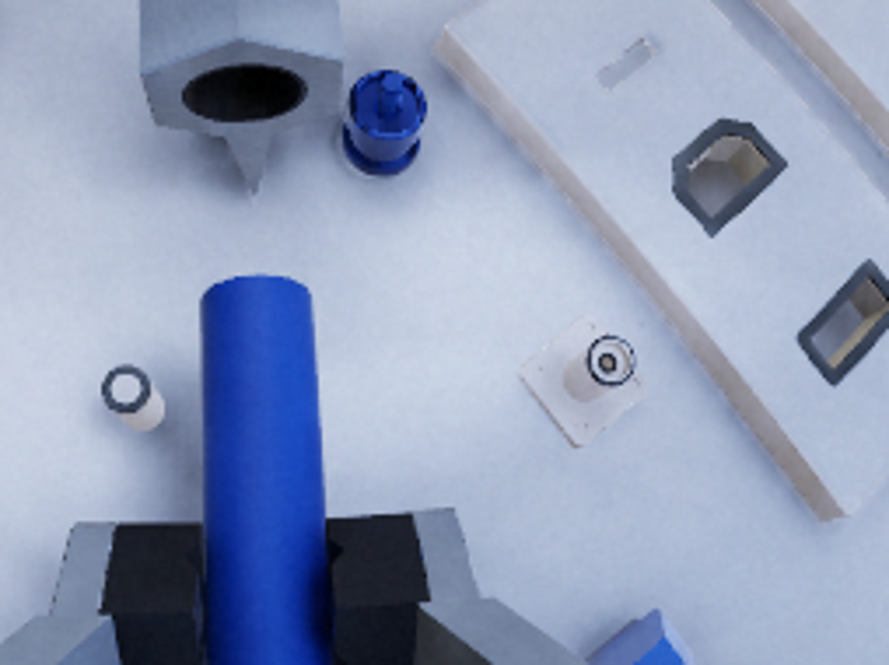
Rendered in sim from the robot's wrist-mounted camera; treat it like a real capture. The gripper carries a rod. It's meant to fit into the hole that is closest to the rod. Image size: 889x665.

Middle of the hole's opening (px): x=244, y=95
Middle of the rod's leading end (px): x=255, y=296
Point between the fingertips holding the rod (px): x=266, y=554
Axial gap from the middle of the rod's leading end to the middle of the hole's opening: 30.3 mm
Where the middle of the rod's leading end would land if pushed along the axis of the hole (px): x=243, y=88
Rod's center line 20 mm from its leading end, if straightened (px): x=264, y=449
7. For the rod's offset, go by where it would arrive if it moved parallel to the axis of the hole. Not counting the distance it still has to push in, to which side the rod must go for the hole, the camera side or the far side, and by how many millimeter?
To the far side, 2.1 mm.
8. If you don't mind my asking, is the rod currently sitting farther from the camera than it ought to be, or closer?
closer
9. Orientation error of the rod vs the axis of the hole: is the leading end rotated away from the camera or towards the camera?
Away
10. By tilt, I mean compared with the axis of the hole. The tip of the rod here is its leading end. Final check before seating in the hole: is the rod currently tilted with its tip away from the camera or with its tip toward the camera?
It is tilted with its tip 10° away from the camera.
